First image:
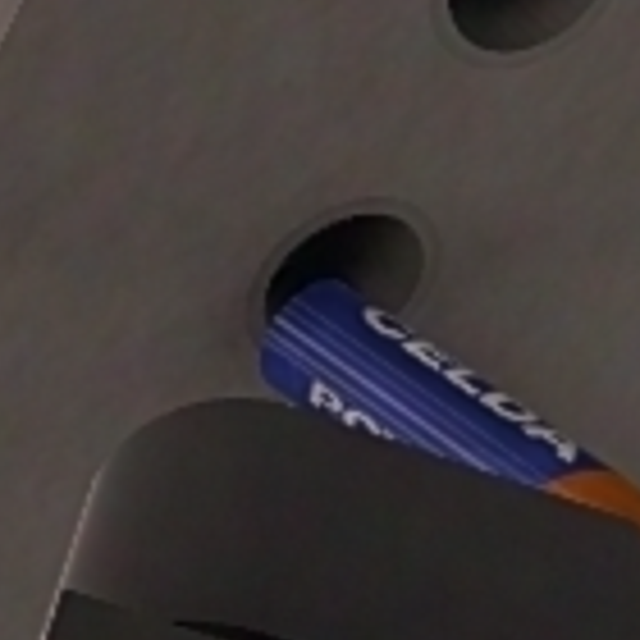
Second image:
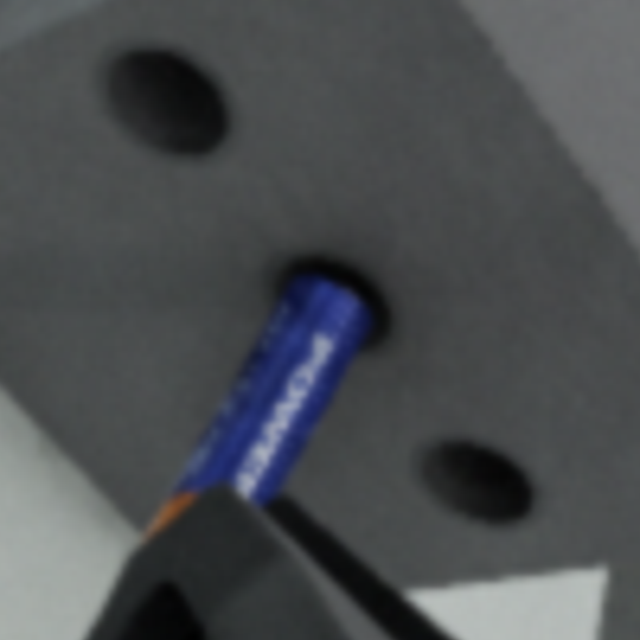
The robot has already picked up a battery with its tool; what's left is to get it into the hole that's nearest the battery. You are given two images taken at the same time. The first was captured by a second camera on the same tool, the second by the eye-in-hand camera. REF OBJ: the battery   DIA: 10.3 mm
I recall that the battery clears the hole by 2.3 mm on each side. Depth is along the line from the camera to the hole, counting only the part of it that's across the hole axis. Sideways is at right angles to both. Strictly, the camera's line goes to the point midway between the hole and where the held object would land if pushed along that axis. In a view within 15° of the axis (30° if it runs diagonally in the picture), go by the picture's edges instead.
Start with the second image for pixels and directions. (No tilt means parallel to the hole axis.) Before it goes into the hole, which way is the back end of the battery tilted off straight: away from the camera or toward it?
The back end is tilted 19° away from the camera.

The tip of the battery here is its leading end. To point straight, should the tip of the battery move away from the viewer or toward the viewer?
away

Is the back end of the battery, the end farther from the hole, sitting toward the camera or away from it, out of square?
Away from it

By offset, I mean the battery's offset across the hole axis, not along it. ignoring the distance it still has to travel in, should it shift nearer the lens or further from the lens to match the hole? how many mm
further from the lens, 5.5 mm

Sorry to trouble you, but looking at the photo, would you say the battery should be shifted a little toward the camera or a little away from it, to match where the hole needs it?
away
